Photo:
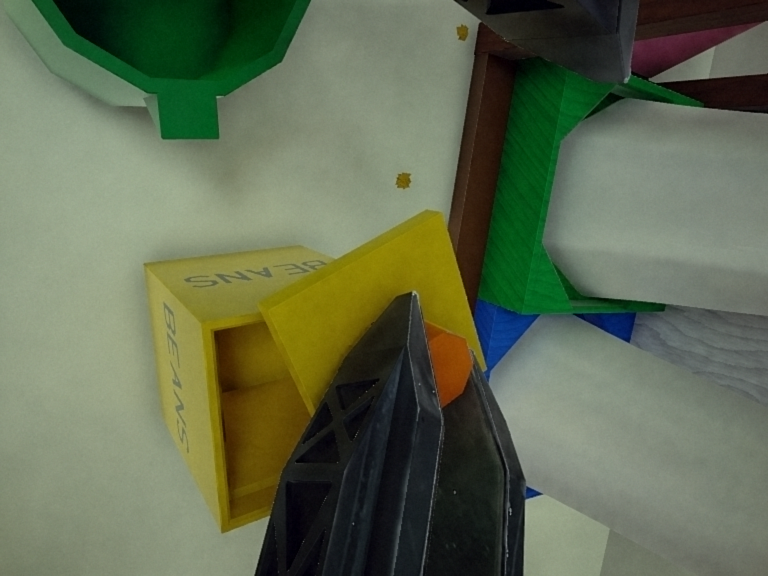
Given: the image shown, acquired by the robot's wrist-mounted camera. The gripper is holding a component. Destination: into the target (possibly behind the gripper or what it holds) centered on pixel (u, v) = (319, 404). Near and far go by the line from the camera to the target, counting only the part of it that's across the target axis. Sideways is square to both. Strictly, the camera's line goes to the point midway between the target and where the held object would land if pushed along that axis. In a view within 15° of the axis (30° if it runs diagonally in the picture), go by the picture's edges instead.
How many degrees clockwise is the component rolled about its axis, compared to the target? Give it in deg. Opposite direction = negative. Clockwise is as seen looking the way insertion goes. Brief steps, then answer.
Across its leading end, its midline runs from [295, 385] to [445, 289]
Matched to the target, that would run from [287, 353] to [449, 318]
So it's rolled about 21° anticlockwise
So: -21
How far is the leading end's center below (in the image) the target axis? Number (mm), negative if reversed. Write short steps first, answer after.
Leading end at [375, 334], target at [319, 404]
Gap along the axis ≈ 4.7 mm
Pushed straight in, it lands at [365, 328]
Its miss has a component of 88.6 px toward the top of the picture
Scale that way ≈ 4.12 px/mm
Offset = 88.6 / 4.12 = 21.5 mm
So: -21.5
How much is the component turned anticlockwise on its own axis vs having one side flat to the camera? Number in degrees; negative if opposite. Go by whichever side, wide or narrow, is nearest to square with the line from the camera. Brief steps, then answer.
Across its leading end, its midline runs from [295, 385] to [445, 289]
Square to the camera, that would run from [328, 417] to [421, 253]
So it's rolled about 34° clockwise
So: -34
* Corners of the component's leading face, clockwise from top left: [254, 301], [421, 209], [466, 359], [330, 457]
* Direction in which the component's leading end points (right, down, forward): [-0.53, -0.23, 0.82]
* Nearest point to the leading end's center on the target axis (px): [328, 412]
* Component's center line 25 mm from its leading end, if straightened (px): [440, 370]
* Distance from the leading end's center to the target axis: 21.6 mm
